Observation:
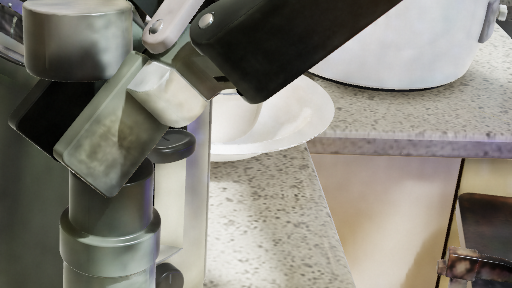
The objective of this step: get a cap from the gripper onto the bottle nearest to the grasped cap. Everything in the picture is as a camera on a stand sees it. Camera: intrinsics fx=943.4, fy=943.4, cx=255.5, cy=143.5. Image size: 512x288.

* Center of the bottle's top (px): (112, 165)
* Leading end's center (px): (79, 69)
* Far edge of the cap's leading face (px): (80, 57)
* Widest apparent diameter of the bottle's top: 86 px
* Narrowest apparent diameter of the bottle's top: 40 px
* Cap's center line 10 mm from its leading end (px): (78, 35)
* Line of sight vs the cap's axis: 76 degrees
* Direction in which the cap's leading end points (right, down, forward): [-0.04, 0.95, 0.31]
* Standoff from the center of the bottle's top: 26.5 mm
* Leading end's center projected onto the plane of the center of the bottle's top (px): (79, 152)

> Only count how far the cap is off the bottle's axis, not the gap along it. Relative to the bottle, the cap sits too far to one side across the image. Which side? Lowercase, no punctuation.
left

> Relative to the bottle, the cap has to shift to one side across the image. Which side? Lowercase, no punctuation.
right

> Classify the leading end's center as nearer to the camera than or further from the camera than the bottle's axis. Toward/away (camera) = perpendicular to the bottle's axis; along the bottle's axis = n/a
Further

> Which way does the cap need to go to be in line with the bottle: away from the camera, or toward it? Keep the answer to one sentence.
It needs to go toward the camera.

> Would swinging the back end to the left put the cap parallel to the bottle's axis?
No

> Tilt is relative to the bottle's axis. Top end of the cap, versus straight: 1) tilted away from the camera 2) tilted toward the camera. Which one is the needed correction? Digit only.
2

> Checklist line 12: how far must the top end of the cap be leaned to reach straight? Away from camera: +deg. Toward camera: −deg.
-8°
